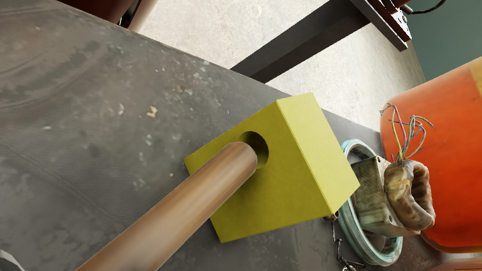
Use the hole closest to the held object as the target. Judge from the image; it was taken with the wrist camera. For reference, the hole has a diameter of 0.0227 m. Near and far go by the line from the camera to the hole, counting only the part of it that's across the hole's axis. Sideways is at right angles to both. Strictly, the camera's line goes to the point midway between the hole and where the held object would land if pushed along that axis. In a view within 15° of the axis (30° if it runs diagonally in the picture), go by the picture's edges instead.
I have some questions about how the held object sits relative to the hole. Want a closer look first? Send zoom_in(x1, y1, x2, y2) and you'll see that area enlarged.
zoom_in(130, 80, 310, 260)
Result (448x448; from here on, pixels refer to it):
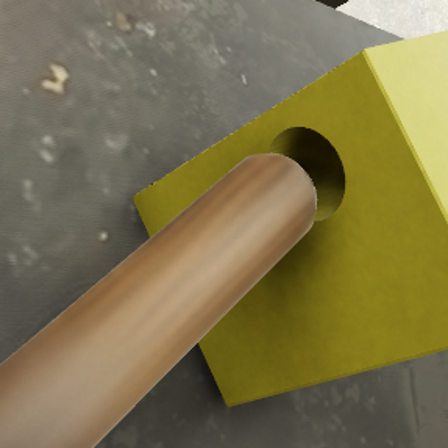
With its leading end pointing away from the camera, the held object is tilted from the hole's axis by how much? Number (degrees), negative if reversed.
-8
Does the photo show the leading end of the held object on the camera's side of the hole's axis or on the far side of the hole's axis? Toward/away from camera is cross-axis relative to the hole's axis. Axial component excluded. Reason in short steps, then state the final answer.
Leading end at (287, 184), hole at (304, 174)
Gap along the axis ≈ 3.3 mm
Pushed straight in, it lands at (295, 181)
Its miss has a component of 10.8 px away from the camera
Scale that way ≈ 3.28 px/mm
Offset = 10.8 / 3.28 = 3.3 mm
Answer: Far side
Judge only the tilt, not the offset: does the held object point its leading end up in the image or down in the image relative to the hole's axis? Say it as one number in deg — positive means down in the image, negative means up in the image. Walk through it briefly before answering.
Leading end at (287, 184)
50 mm back along its center line: (135, 323)
If it were straight, that would be at (121, 255)
The difference has a component of 69.3 px down in the image
At about 5.44 px/mm, that's 69.3 / 5.44 = 12.7 mm
Its rear end leans asin(12.7 / 50) = 15° that way, so its leading end points up in the image
Answer: -15
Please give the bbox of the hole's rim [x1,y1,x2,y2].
[266, 126, 345, 221]
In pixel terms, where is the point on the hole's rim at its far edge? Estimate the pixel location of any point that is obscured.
(271, 188)
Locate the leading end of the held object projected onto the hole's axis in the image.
(296, 178)
